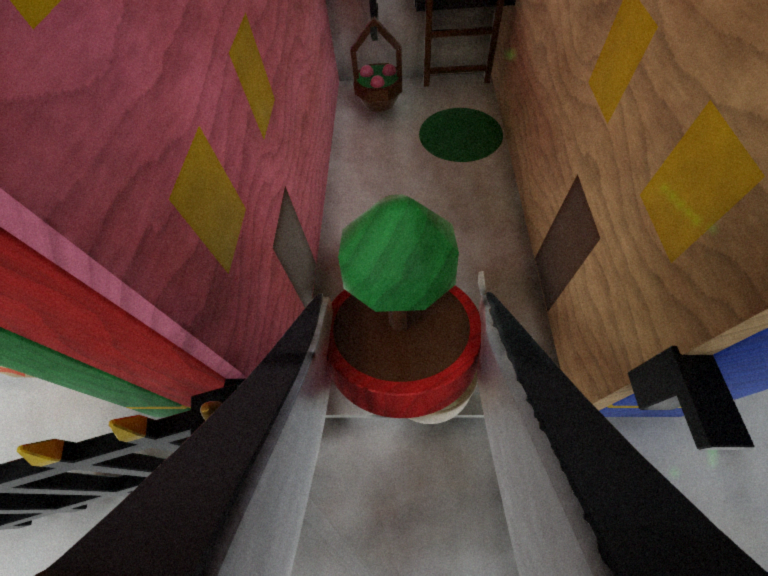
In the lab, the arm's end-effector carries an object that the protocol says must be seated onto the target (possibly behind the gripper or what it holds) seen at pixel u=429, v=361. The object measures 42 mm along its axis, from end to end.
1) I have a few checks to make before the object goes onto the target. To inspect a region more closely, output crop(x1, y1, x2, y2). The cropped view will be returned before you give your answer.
crop(240, 150, 620, 530)
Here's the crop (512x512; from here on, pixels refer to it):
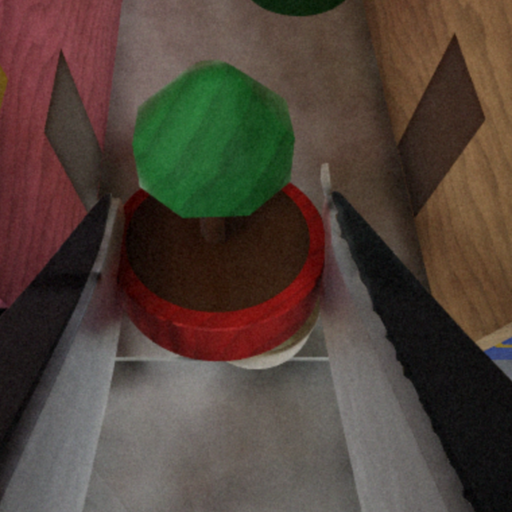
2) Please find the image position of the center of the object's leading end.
(217, 267)
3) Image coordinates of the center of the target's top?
(255, 284)
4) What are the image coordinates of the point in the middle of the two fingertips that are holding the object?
(216, 216)
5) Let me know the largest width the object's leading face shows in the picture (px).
203 px
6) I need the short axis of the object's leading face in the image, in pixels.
166 px
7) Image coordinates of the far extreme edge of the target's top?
(257, 224)
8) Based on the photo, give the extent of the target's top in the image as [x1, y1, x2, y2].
[190, 225, 322, 351]
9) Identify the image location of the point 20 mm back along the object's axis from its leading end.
(215, 191)
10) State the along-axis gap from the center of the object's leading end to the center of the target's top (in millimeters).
18.5 mm
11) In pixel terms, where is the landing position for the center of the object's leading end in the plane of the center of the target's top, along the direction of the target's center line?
(219, 297)
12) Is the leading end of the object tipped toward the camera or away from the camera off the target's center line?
Toward
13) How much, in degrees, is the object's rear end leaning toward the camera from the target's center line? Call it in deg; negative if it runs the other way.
-16
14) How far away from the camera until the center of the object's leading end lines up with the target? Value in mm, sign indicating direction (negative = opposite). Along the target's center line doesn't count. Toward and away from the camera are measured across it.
3.4
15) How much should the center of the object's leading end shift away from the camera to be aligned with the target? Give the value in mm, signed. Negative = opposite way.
3.4
